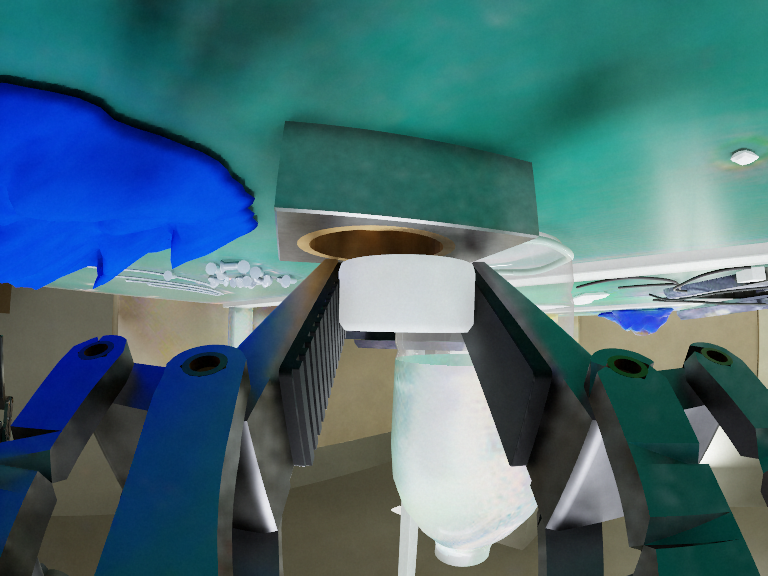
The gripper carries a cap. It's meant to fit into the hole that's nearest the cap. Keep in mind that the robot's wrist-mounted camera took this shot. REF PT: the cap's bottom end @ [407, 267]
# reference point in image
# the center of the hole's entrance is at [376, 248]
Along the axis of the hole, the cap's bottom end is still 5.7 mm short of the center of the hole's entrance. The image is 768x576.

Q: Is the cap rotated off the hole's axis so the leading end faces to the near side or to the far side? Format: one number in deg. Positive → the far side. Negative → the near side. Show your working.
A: If it were straight, the cap would be seen about 80° from end-on
It's seen about 81° from end-on
Its rear end leans 81 - 80 = 1° to the far side, so its leading end points to the near side
So: -1
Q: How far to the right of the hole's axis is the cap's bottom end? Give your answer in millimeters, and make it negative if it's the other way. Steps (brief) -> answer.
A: Leading end at [407, 267], hole at [376, 248]
Gap along the axis ≈ 5.7 mm
Pushed straight in, it lands at [407, 246]
Its miss has a component of 31.0 px right
Scale that way ≈ 3.68 px/mm
Offset = 31.0 / 3.68 = 8.4 mm
So: +8.4
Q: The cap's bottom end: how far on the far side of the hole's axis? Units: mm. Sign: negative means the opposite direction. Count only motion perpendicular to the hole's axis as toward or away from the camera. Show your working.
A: Leading end at [407, 267], hole at [376, 248]
Gap along the axis ≈ 5.7 mm
Pushed straight in, it lands at [407, 246]
Its miss has a component of 2.2 px to the near side
Scale that way ≈ 0.85 px/mm
Offset = 2.2 / 0.85 = 2.6 mm
So: -2.6
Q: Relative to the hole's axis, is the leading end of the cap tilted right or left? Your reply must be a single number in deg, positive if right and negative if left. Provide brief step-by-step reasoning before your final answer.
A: Leading end at [407, 267]
10 mm back along its center line: [406, 304]
If it were straight, that would be at [406, 304]
The difference has a component of 0.1 px left
At about 3.81 px/mm, that's 0.1 / 3.81 = 0.0 mm
Its rear end leans asin(0.0 / 10) = 0° that way
So: 0
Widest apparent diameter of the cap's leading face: 134 px
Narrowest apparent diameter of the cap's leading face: 22 px
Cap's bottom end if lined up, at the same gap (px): [375, 268]
